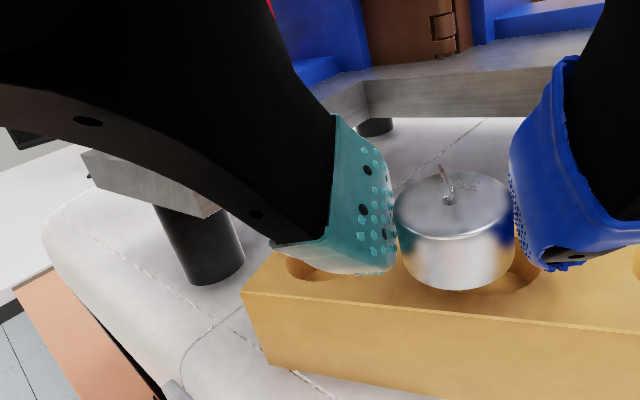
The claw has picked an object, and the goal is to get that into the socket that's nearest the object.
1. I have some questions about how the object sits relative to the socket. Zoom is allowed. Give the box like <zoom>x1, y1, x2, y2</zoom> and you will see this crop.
<zoom>290, 90, 600, 400</zoom>
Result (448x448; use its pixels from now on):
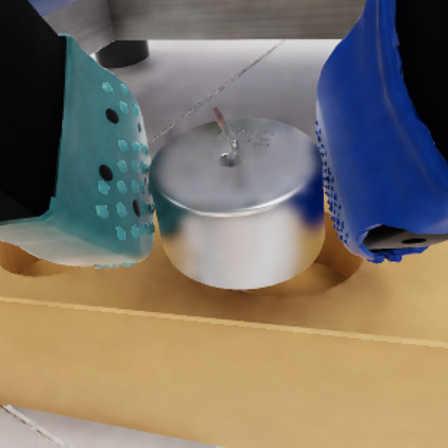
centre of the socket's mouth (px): (279, 246)
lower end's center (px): (240, 235)
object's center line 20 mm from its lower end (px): (226, 129)
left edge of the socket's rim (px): (201, 250)
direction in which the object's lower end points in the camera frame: [0.26, 0.82, 0.52]
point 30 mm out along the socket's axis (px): (263, 81)
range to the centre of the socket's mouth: 11.3 cm
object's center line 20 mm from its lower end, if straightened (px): (226, 122)
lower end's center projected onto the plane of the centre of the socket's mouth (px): (244, 268)
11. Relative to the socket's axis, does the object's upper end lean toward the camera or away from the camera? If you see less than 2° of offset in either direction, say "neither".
toward
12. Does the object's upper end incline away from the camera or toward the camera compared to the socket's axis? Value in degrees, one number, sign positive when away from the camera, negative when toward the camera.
-6
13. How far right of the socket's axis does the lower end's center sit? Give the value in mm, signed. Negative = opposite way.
-5.8
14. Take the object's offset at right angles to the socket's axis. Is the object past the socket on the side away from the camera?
No
